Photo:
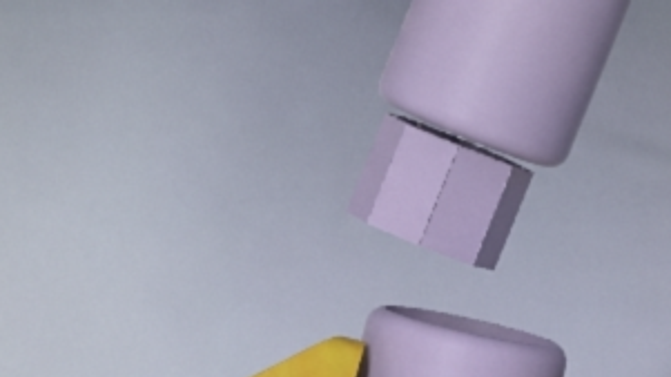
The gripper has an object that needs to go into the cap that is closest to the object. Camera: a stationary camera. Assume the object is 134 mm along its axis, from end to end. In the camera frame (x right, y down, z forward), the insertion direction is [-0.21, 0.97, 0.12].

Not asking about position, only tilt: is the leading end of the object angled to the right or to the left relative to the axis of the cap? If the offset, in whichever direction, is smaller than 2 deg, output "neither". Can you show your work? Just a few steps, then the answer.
Leading end at (420, 241)
20 mm back along its center line: (491, 66)
If it were straight, that would be at (460, 56)
The difference has a component of 31.8 px to the right
At about 9.45 px/mm, that's 31.8 / 9.45 = 3.4 mm
Its tail end leans asin(3.4 / 20) = 10° that way, so its leading end points to the left
Final answer: left
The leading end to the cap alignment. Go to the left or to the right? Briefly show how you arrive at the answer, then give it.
Leading end at (420, 241), cap at (469, 325)
Gap along the axis ≈ 7.0 mm
Pushed straight in, it lands at (405, 305)
Its miss has a component of 66.5 px to the left
Scale that way ≈ 9.47 px/mm
Offset = 66.5 / 9.47 = 7.0 mm
Final answer: right
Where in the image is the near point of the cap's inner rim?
(468, 333)
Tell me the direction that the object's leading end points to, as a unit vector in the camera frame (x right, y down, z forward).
[-0.37, 0.92, 0.12]
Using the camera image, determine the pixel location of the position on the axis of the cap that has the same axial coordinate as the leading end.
(484, 260)
